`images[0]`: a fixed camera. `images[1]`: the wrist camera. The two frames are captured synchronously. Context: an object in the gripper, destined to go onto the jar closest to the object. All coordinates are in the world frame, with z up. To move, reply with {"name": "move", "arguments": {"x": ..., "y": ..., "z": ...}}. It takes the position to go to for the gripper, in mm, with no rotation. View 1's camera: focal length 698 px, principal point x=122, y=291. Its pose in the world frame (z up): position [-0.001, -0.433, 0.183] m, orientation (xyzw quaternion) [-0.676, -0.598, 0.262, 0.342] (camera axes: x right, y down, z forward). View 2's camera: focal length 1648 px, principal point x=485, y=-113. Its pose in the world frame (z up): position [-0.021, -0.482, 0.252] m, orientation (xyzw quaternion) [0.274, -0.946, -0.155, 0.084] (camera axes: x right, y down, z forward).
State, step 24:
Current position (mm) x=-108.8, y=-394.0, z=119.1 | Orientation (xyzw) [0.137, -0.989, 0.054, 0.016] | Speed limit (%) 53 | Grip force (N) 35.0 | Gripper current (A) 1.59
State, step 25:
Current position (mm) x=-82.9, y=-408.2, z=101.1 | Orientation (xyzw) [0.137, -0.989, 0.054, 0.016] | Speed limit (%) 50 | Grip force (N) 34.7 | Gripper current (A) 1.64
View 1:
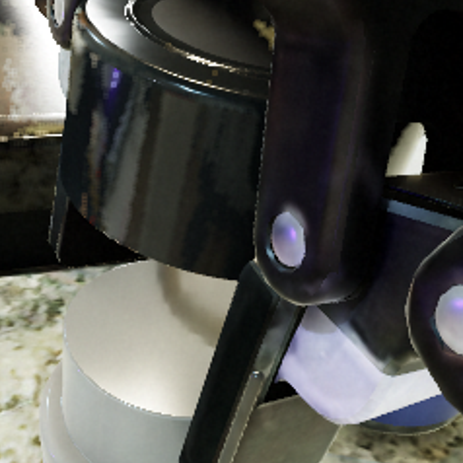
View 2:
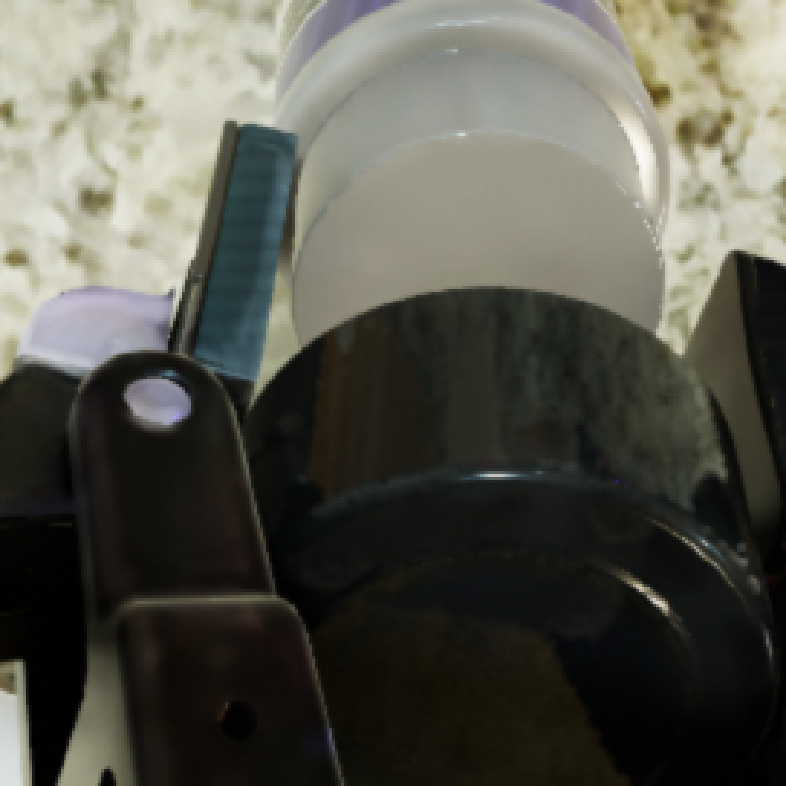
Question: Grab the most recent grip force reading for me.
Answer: 34.7 N
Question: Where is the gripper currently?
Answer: x=-82.9, y=-408.2, z=101.1
